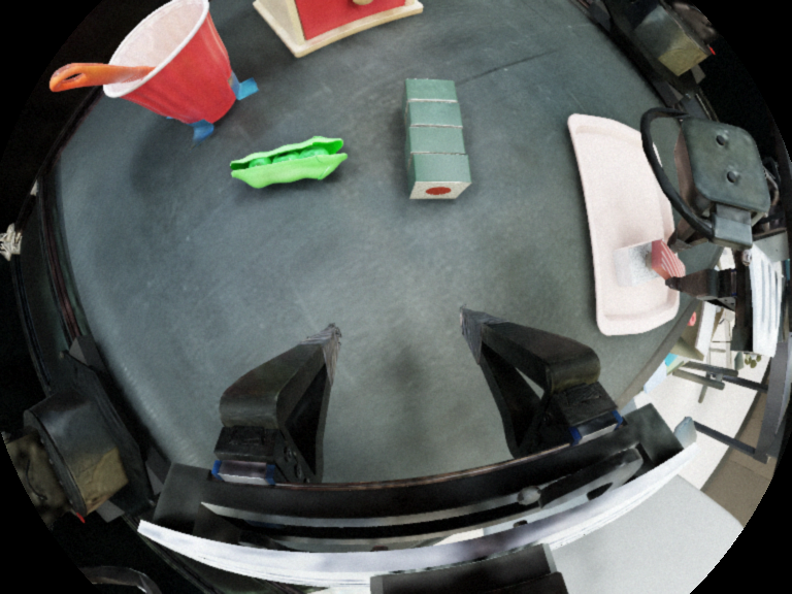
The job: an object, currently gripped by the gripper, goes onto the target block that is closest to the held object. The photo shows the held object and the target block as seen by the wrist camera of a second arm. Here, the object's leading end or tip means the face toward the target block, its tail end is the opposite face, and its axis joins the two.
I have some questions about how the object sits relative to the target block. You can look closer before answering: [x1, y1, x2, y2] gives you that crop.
[580, 200, 700, 320]
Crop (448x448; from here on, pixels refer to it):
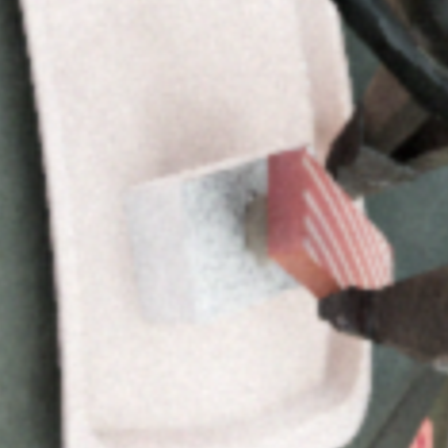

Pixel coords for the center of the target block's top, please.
[266, 230]

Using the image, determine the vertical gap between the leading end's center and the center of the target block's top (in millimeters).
15

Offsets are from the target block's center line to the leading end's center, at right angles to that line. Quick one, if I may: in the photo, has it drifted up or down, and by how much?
Down, 6 mm

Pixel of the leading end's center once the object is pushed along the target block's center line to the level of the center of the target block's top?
[274, 255]

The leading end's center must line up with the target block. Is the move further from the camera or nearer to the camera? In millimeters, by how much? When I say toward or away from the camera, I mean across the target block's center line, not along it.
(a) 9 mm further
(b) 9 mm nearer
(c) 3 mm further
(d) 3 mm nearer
d

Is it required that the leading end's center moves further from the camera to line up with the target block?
no

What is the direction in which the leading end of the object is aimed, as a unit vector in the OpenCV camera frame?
[-0.28, 0.00, 0.96]

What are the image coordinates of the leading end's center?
[316, 253]

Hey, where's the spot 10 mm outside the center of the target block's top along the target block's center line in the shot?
[293, 228]

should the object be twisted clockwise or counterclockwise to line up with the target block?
counterclockwise

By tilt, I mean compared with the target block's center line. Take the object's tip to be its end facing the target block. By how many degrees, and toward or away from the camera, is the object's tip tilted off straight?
14 degrees, toward the camera.

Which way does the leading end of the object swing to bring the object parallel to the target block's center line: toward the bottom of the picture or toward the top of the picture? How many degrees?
1° up

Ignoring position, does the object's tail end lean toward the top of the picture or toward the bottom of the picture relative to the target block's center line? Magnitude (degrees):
1° up

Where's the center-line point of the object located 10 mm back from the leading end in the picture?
[348, 251]
